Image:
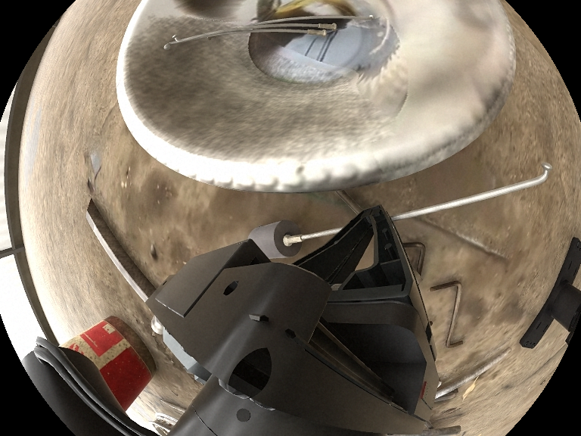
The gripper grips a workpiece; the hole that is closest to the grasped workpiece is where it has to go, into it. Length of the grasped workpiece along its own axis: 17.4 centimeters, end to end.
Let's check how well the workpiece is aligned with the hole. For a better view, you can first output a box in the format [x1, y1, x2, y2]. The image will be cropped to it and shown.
[240, 200, 340, 300]
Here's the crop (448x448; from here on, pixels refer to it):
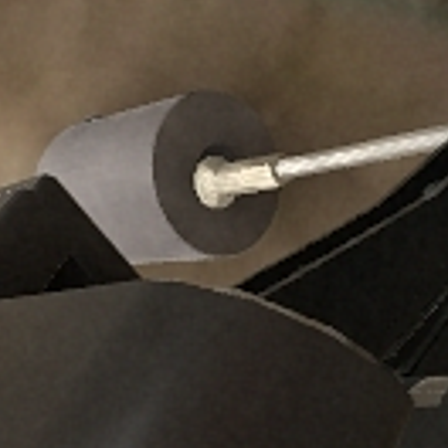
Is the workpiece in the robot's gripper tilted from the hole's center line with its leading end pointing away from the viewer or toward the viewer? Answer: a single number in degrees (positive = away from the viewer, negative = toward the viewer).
-0.2
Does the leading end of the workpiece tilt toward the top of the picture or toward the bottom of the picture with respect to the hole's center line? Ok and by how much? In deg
0.9° down
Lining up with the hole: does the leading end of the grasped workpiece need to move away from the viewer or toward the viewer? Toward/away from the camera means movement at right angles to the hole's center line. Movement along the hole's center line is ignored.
away
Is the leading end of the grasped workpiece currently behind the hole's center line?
no
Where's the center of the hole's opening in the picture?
[220, 172]
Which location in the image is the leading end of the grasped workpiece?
[209, 183]
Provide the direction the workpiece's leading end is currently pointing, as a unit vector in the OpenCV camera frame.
[-0.65, 0.20, 0.73]
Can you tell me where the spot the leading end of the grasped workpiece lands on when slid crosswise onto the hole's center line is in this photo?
[226, 171]
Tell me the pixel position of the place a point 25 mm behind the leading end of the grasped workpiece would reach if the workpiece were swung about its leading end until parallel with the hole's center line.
[311, 166]
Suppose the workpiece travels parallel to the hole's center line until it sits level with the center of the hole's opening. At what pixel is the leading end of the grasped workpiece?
[202, 184]
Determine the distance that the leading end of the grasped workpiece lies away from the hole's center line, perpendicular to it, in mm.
4.6
